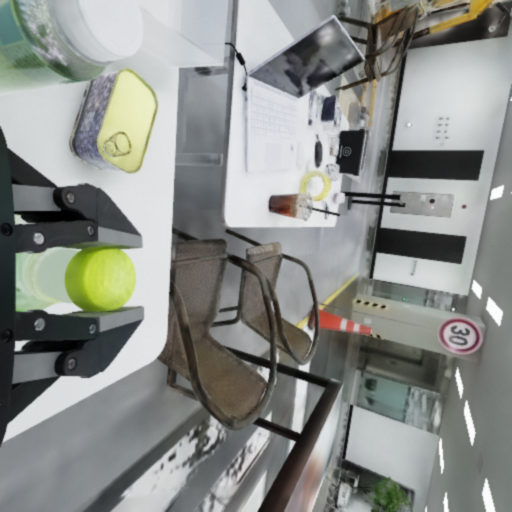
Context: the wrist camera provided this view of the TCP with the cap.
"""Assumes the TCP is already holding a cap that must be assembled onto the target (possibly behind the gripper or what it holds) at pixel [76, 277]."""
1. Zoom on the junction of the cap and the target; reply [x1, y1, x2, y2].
[30, 230, 140, 340]
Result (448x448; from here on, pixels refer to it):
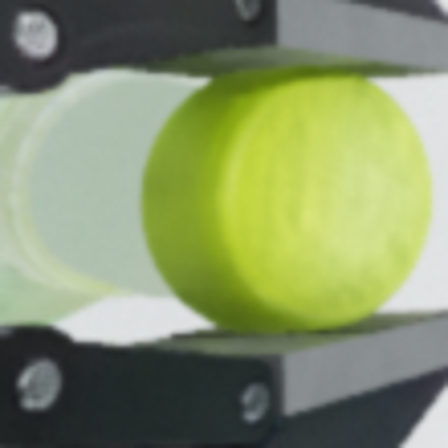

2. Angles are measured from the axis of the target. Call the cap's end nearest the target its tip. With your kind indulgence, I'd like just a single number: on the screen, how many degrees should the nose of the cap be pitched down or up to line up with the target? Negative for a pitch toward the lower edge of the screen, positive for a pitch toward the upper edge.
+13°

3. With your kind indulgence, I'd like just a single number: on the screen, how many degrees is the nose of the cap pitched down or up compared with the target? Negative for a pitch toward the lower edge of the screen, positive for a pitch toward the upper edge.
-13°
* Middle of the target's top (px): x=190, y=193
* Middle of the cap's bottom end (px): x=268, y=200
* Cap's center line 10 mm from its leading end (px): x=328, y=196
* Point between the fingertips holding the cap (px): x=362, y=196
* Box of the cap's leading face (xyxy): [138, 69, 375, 333]
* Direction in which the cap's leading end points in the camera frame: [-0.90, 0.08, 0.42]
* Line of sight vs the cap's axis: 38 degrees
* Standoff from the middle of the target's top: 1.4 cm
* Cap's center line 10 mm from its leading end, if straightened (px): x=326, y=216
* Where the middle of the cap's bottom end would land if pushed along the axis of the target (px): x=193, y=179
